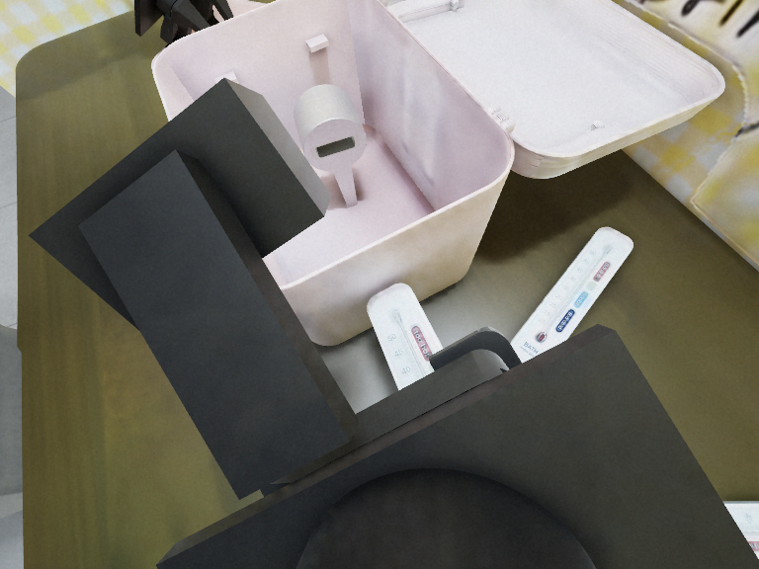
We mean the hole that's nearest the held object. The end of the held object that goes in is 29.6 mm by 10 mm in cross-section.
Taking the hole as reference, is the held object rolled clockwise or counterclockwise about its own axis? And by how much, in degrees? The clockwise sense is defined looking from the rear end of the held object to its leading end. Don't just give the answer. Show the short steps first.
Across its leading end, its midline runs from (370, 301) to (402, 284)
Matched to the hole, that would run from (369, 299) to (402, 286)
So it's rolled about 11° counterclockwise
Final answer: 11° counterclockwise
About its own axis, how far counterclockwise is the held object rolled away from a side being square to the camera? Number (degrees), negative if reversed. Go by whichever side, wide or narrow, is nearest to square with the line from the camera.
6
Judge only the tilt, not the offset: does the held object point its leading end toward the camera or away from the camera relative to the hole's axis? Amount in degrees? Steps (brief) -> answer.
If it were straight, the held object would be seen about 68° from end-on
It's seen about 55° from end-on
Its rear end leans 68 - 55 = 13° toward the camera, so its leading end points away from the camera
Final answer: 13° away
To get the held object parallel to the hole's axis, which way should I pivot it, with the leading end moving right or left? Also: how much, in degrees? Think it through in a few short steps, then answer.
Leading end at (386, 292)
50 mm back along its center line: (419, 364)
If it were straight, that would be at (413, 372)
The difference has a component of 7.7 px right
At about 1.86 px/mm, that's 7.7 / 1.86 = 4.1 mm
Its rear end leans asin(4.1 / 50) = 5° that way, so its leading end points left
Final answer: 5° right
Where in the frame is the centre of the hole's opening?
(335, 147)
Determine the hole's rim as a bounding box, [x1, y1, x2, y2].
[315, 135, 355, 158]
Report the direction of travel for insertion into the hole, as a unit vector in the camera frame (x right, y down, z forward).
[-0.30, -0.87, 0.40]
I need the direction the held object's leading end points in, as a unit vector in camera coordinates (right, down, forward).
[-0.33, -0.73, 0.60]
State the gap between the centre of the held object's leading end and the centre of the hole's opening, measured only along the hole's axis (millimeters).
126.2
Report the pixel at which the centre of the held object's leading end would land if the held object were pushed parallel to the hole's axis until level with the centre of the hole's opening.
(336, 148)
